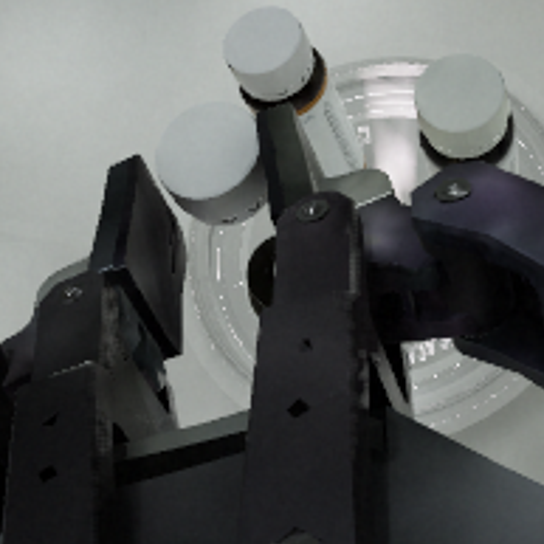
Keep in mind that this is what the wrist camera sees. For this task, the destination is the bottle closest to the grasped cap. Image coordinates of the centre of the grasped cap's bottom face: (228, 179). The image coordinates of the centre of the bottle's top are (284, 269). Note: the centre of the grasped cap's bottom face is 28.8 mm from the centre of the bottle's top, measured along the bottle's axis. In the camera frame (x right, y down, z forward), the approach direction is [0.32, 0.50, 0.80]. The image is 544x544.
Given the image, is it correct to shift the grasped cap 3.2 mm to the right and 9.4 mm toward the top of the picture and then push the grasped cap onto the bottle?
No. That move goes the wrong way. Move the grasped cap 3.2 mm to the right and 9.4 mm toward the bottom of the picture. Then slide it straight on.

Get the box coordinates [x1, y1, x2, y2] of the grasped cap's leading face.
[180, 134, 277, 226]

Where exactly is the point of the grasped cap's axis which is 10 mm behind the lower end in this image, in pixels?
(212, 156)

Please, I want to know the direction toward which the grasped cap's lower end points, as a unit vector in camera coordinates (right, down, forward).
[0.29, 0.51, 0.81]

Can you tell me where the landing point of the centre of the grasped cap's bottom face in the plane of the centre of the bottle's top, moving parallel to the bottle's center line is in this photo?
(270, 233)

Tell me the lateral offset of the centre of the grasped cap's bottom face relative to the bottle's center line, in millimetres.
9.9 mm
